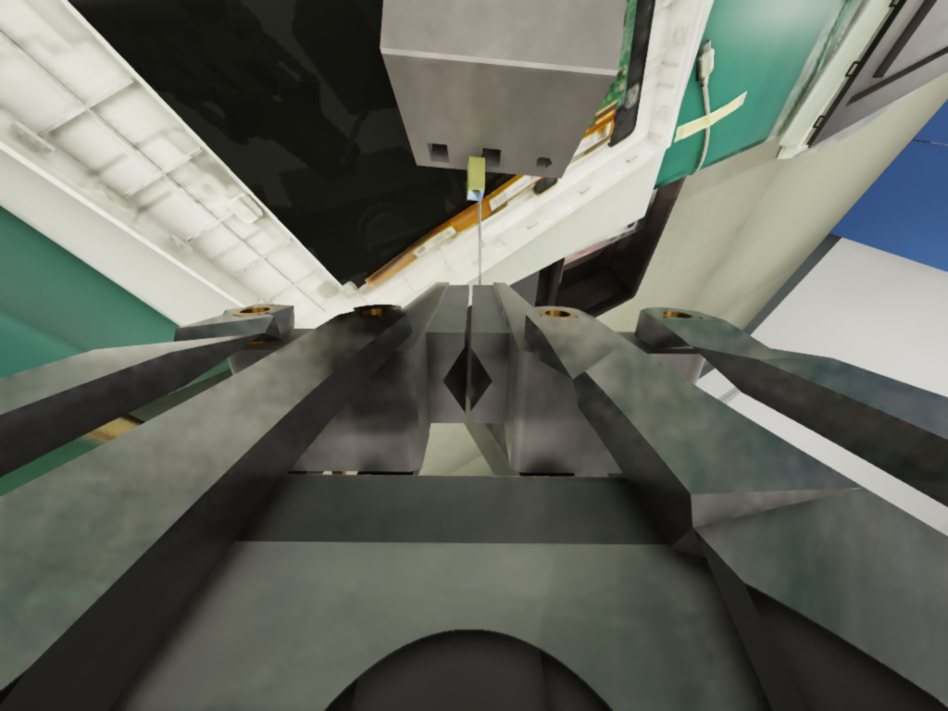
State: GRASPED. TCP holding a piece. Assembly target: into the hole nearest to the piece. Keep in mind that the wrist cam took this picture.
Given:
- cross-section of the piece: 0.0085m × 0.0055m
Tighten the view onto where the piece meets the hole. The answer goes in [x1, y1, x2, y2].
[390, 120, 540, 270]
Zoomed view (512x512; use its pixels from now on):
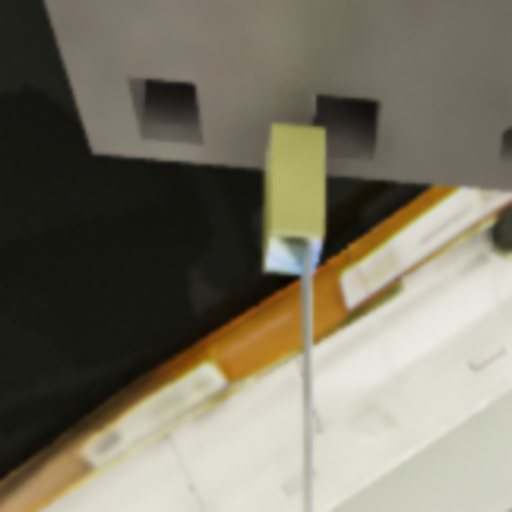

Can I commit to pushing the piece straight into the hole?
No. Swing the piece's rear end 4° left, pivoting on its leading end. Twist it 6° counterclockwise, as seen from its rear end. Shift the piece 5 mm right. Then push it straight in.

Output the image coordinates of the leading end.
(294, 146)

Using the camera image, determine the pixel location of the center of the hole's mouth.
(344, 129)

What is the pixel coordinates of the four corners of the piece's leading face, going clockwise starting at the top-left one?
(271, 118), (326, 122), (314, 171), (264, 167)

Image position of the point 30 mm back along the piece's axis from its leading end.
(290, 436)

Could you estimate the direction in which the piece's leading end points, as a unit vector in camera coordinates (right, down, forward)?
[0.01, -1.00, -0.05]

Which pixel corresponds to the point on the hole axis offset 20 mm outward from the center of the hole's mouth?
(327, 321)

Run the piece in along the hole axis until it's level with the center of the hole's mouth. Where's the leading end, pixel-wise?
(296, 123)

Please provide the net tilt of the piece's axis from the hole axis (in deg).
4°
